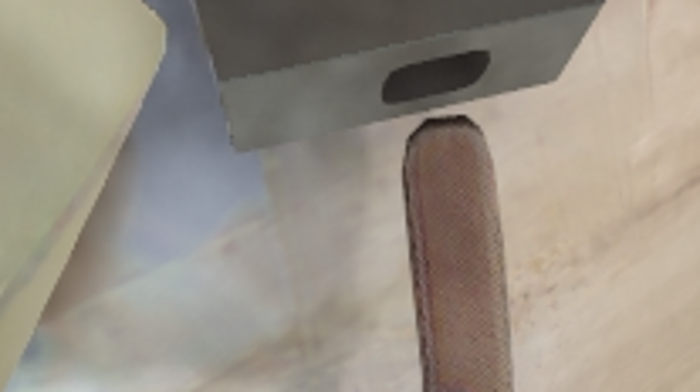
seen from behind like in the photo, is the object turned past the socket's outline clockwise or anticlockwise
anticlockwise
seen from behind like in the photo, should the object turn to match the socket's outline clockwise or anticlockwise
clockwise
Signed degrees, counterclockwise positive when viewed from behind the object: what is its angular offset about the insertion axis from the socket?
+9
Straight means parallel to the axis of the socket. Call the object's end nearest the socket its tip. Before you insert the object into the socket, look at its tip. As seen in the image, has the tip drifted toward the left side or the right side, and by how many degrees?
The right side, 13 degrees
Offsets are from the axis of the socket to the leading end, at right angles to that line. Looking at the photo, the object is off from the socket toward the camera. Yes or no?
No
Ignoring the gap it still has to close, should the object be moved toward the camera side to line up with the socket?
Yes
